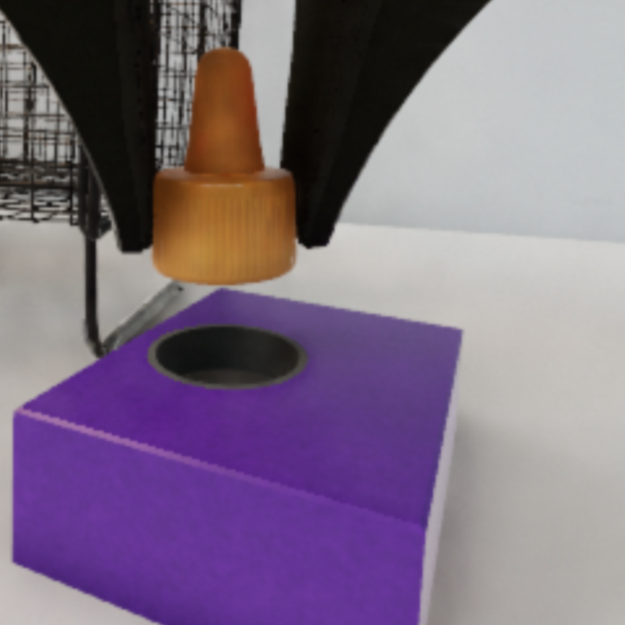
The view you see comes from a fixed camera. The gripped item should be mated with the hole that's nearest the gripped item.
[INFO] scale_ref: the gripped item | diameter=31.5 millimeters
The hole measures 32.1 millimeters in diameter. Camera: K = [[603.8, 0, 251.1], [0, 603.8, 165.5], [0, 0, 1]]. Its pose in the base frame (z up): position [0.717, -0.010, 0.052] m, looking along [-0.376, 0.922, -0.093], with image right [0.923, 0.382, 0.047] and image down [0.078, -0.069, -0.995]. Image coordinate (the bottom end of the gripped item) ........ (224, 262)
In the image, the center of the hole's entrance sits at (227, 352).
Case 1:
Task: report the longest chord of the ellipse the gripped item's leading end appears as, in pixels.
145 px

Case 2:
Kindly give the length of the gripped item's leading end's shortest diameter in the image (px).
42 px

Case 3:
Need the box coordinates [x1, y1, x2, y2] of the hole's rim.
[155, 326, 299, 385]

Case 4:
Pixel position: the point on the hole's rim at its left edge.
(155, 350)

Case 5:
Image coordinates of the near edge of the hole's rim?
(226, 385)

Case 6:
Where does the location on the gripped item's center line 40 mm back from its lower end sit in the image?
(224, 76)

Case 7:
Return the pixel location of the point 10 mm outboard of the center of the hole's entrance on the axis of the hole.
(229, 309)

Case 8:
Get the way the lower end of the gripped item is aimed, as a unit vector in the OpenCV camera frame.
[0.00, 0.99, 0.13]

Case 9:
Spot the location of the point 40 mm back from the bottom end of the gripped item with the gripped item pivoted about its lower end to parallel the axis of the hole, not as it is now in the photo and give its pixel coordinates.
(232, 77)

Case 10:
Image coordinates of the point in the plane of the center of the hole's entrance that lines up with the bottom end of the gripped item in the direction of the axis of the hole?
(220, 355)

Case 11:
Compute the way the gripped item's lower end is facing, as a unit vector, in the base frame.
[0.03, 0.05, -1.00]

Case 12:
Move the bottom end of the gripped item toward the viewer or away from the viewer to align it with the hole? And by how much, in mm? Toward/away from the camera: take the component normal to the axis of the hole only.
Away, 1.7 mm

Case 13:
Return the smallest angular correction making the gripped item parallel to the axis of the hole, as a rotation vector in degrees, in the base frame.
[-3, 2, 0]

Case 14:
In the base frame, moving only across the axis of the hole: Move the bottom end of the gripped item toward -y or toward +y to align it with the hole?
+y

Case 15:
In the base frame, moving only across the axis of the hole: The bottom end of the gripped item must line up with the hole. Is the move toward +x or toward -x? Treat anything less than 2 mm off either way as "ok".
ok

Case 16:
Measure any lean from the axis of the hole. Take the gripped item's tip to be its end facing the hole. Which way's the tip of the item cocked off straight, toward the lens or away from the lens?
Away

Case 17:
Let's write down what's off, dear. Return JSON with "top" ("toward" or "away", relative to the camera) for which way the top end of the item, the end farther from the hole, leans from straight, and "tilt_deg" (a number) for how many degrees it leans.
{"top": "toward", "tilt_deg": 2}

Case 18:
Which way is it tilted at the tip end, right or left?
right

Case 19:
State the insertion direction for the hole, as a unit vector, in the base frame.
[0.00, 0.00, -1.00]

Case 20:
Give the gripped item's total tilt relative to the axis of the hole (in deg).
3 deg

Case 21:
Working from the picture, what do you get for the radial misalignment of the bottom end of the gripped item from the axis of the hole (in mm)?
2.3 mm
